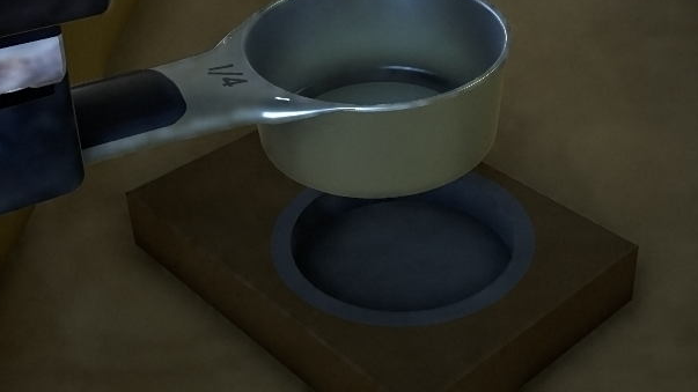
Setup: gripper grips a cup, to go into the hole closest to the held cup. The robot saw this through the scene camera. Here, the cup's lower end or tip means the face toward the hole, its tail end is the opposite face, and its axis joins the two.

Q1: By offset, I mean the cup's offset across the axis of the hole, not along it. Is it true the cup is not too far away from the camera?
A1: Yes
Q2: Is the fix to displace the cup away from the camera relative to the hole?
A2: Yes
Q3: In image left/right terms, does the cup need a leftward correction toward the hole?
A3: No
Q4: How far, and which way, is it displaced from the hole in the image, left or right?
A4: 5.0 mm left
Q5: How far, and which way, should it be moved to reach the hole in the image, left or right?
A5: 5.0 mm right
